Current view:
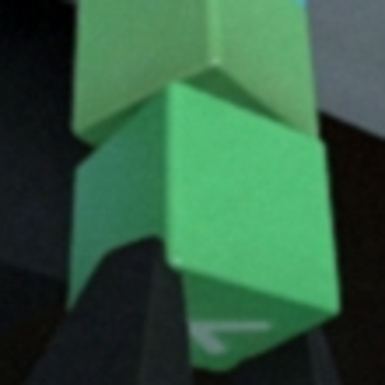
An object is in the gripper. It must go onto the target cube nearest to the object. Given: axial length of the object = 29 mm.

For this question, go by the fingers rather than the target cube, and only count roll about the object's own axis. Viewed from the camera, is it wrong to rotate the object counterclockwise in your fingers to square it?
Yes

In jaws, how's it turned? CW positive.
-15°

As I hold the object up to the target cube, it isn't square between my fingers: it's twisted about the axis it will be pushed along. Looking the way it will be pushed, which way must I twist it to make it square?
Clockwise

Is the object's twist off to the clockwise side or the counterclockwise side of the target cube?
counterclockwise

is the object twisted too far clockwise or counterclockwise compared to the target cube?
counterclockwise

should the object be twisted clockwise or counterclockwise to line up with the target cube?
clockwise
